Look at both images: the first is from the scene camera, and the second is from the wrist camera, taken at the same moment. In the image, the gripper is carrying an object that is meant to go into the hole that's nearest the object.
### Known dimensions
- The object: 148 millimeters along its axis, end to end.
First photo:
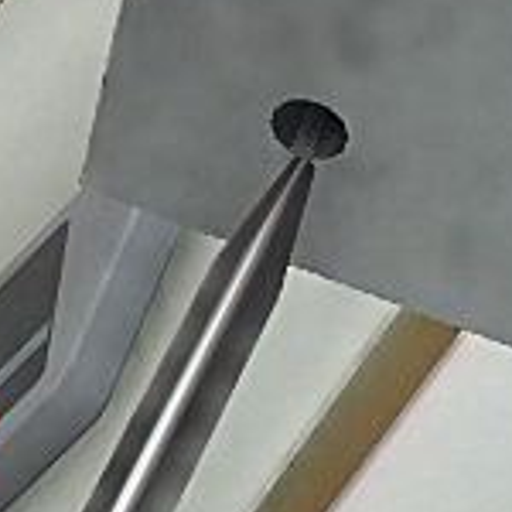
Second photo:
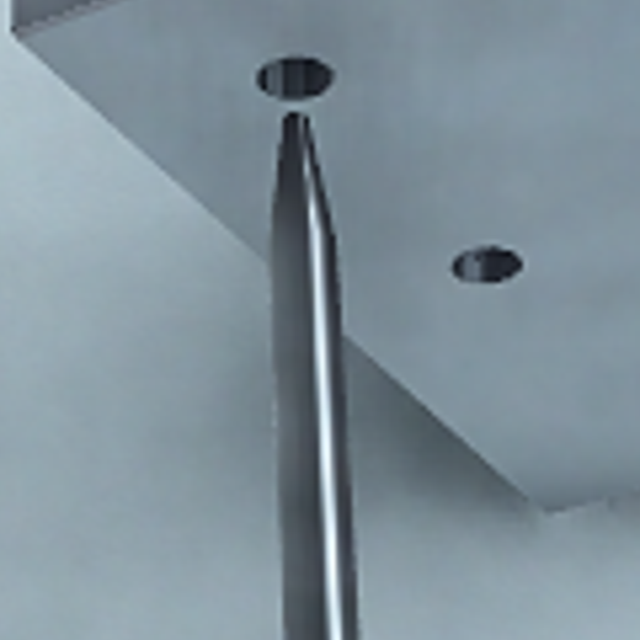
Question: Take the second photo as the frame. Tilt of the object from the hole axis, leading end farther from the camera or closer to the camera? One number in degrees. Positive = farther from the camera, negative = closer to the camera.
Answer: 5.0

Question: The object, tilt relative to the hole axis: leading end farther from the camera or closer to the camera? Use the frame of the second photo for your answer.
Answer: Farther

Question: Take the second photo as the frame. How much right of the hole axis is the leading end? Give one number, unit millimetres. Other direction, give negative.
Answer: -0.1

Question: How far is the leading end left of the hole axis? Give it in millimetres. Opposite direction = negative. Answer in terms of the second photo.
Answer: 0.1

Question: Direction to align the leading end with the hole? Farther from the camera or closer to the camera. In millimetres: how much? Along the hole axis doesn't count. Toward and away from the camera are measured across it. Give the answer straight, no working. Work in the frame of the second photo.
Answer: 0.6 mm closer

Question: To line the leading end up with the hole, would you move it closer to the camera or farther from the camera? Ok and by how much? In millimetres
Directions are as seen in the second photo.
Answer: 0.6 mm closer
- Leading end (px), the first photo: x=302, y=167
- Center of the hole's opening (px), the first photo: x=309, y=129
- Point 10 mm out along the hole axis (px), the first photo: x=268, y=236
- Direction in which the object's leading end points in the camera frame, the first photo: [0.31, -0.71, 0.63]
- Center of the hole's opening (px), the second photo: x=295, y=78
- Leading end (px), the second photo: x=295, y=120
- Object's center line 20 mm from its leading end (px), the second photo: x=307, y=360
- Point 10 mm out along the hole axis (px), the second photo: x=300, y=200
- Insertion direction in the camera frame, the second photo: [-0.01, -0.79, 0.61]
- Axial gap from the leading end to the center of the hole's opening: 3.1 mm
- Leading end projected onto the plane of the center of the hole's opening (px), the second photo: x=294, y=83
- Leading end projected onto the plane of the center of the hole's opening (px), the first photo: x=314, y=135
